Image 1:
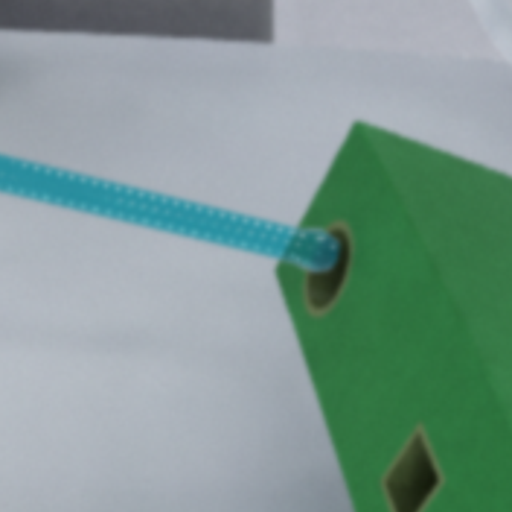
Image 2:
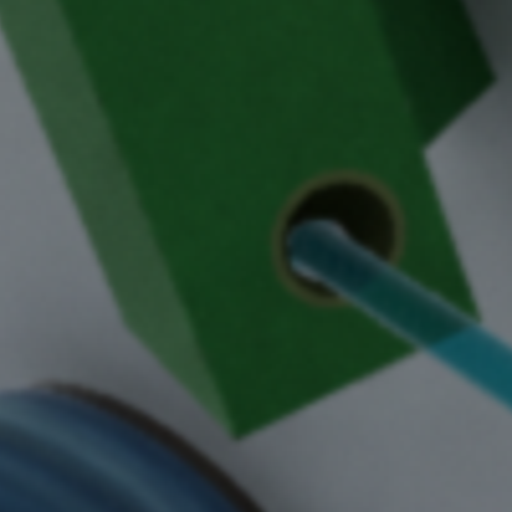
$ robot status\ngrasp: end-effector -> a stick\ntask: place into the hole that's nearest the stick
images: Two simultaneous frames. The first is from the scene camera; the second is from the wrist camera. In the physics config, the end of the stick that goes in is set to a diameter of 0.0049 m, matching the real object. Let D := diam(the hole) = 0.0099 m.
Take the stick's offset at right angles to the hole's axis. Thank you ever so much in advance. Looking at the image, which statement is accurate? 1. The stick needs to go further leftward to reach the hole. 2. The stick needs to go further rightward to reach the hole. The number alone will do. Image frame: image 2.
2

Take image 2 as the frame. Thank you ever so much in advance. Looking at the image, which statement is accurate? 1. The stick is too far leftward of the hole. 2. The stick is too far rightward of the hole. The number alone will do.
1

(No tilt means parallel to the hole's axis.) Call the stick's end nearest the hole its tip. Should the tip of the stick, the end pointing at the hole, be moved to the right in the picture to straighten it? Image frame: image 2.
Yes

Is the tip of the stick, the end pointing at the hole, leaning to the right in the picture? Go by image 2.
No

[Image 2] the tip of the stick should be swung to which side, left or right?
right

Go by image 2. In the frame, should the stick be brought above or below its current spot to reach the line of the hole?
Below

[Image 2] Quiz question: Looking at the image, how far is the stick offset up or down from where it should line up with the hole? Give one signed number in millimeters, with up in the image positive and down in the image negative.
+0.7 mm

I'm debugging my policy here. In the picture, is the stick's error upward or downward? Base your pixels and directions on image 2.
Upward
